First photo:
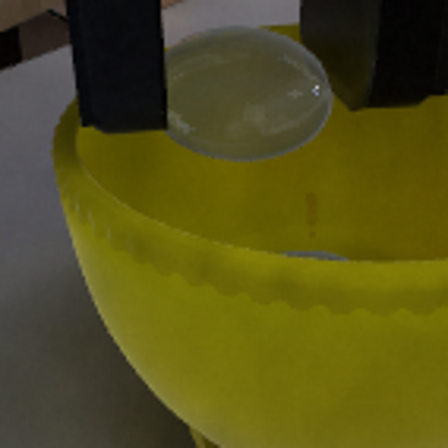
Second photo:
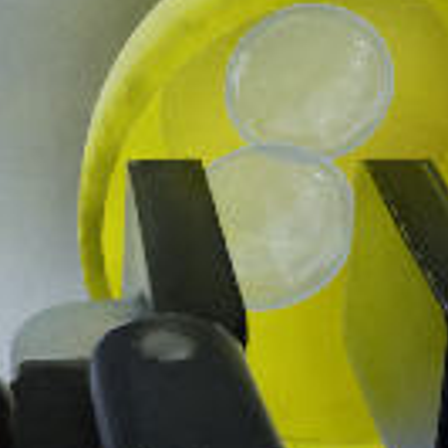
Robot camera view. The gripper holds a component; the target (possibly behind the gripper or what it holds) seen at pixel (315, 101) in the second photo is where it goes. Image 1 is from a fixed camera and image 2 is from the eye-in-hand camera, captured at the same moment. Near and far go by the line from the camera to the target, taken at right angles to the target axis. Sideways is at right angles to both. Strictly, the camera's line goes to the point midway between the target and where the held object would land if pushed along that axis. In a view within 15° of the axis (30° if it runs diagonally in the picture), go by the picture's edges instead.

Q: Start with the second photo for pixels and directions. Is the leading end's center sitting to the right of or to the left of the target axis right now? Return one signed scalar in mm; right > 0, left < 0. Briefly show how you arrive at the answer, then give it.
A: Leading end at x=261, y=213, target at x=315, y=101
Gap along the axis ≈ 24.0 mm
Pushed straight on, it lands at x=236, y=119
Its miss has a component of 80.3 px left
Scale that way ≈ 8.76 px/mm
Offset = 80.3 / 8.76 = 9.2 mm
Answer: -9.2
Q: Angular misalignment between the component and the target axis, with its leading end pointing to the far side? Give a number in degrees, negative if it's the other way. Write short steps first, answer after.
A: Leading end at x=261, y=213
10 mm back along its center line: x=275, y=274
If it were straight, that would be at x=273, y=259
The difference has a component of 15.8 px to the far side
At about 8.77 px/mm, that's 15.8 / 8.77 = 1.8 mm
Its tail end leans asin(1.8 / 10) = 10° that way, so its leading end points to the near side
Answer: -10
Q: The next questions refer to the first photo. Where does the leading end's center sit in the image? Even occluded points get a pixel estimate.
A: x=236, y=112
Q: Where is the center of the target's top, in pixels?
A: x=310, y=274
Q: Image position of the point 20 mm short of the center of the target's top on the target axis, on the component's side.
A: x=314, y=130
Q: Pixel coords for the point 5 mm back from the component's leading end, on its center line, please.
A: x=238, y=69
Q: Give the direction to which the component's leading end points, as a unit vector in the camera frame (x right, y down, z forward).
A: [0.02, 0.76, 0.64]
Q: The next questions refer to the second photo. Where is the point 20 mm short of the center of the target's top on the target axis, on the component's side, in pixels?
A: x=343, y=177
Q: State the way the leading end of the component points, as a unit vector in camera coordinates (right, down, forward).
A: [-0.02, -0.65, 0.76]
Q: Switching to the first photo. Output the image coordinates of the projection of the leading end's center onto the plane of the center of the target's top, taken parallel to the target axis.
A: x=242, y=292
